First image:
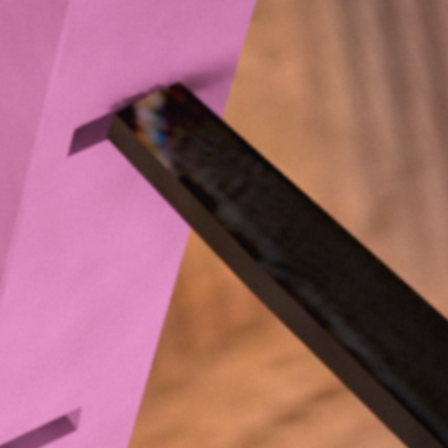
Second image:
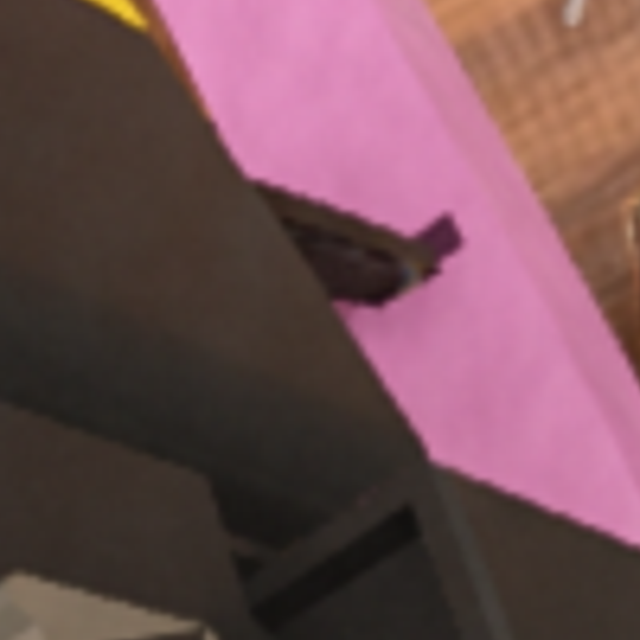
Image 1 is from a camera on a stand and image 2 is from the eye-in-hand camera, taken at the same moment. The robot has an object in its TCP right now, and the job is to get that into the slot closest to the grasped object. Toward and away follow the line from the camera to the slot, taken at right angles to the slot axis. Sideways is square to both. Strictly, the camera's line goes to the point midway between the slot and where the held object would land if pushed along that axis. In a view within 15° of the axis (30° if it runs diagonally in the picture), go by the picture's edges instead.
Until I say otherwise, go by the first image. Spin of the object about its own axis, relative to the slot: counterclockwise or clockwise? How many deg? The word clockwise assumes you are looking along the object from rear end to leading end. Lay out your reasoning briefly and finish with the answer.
Across its leading end, its midline runs from (109, 125) to (175, 91)
Matched to the slot, that would run from (108, 130) to (176, 87)
So it's rolled about 8° clockwise
=> Clockwise, 8°

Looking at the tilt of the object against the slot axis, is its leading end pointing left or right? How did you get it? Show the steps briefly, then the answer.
Leading end at (142, 108)
30 mm back along its center line: (351, 311)
If it were straight, that would be at (318, 334)
The difference has a component of 40.2 px right
At about 10.55 px/mm, that's 40.2 / 10.55 = 3.8 mm
Its rear end leans asin(3.8 / 30) = 7° that way, so its leading end points left
=> Left

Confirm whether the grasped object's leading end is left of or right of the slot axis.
Right

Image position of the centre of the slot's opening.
(119, 121)

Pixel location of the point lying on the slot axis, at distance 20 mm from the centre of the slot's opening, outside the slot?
(234, 270)

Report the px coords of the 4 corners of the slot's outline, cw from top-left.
(74, 128), (171, 84), (163, 114), (66, 158)

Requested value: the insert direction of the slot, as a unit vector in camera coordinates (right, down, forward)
[-0.55, -0.72, 0.42]

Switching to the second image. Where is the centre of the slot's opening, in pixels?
(415, 256)

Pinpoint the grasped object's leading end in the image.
(405, 277)

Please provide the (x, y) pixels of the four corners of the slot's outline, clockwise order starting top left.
(364, 267), (448, 208), (467, 244), (382, 303)

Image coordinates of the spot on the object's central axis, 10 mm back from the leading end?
(355, 263)

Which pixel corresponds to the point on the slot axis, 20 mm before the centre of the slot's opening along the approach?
(330, 206)

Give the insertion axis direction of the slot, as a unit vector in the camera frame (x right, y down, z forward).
[0.66, 0.29, 0.69]

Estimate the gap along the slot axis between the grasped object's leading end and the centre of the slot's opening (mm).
0.8 mm

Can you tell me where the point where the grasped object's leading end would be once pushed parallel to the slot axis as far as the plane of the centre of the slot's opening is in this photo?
(408, 279)

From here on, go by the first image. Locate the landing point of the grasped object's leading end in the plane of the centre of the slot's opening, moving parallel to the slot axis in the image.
(138, 102)
